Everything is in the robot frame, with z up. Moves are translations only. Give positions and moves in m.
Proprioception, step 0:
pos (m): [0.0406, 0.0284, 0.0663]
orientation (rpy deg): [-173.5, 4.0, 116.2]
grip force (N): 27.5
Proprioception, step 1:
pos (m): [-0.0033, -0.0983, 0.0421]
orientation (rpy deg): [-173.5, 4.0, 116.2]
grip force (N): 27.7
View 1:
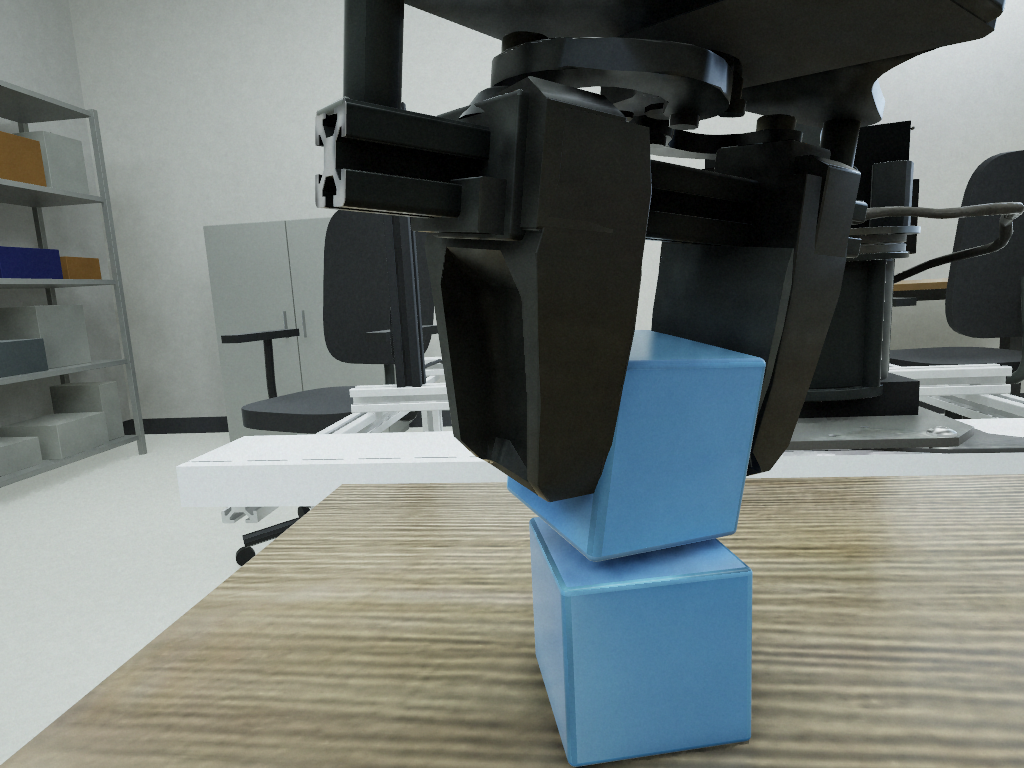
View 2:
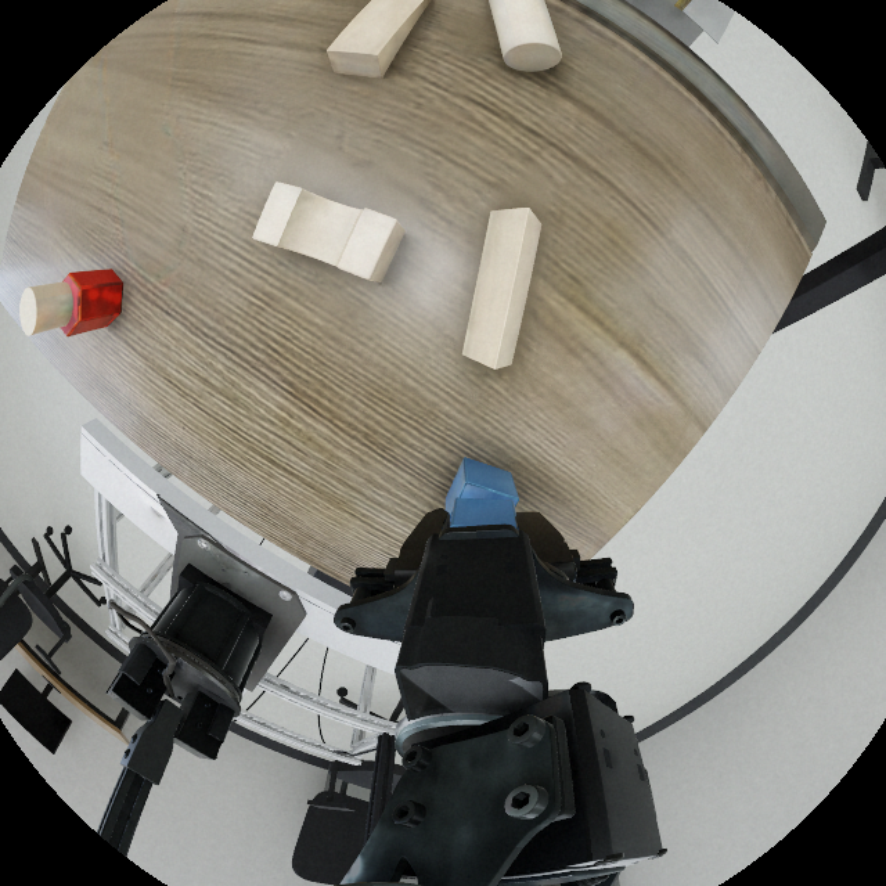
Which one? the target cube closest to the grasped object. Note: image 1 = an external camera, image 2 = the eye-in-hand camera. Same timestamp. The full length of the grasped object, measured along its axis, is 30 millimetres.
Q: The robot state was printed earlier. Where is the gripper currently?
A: [-0.0033, -0.0983, 0.0421]
